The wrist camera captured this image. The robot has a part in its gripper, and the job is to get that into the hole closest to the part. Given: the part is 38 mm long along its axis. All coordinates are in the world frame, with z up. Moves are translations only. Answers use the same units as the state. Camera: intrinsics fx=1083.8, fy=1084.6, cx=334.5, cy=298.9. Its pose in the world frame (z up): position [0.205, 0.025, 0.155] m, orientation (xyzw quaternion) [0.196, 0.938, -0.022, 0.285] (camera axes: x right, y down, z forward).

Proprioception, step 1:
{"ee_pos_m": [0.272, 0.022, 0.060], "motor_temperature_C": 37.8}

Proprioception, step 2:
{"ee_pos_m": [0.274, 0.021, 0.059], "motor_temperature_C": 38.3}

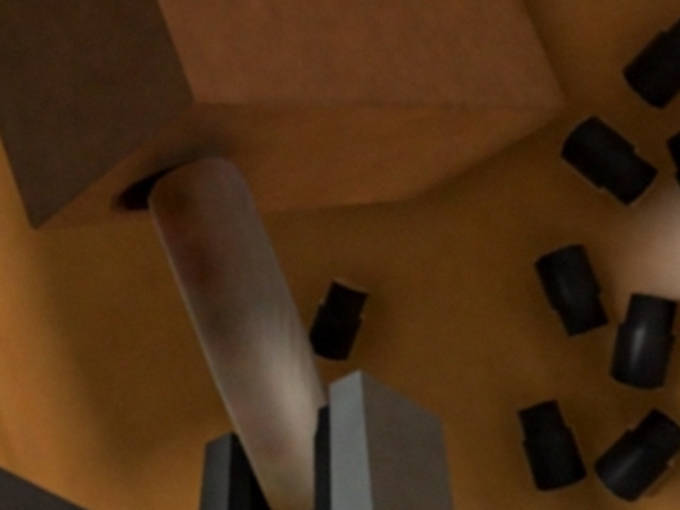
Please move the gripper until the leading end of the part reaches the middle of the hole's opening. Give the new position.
[0.279, 0.020, 0.057]
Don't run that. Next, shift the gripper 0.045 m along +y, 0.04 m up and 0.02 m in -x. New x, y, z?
[0.254, 0.066, 0.099]
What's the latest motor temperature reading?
38.3 C
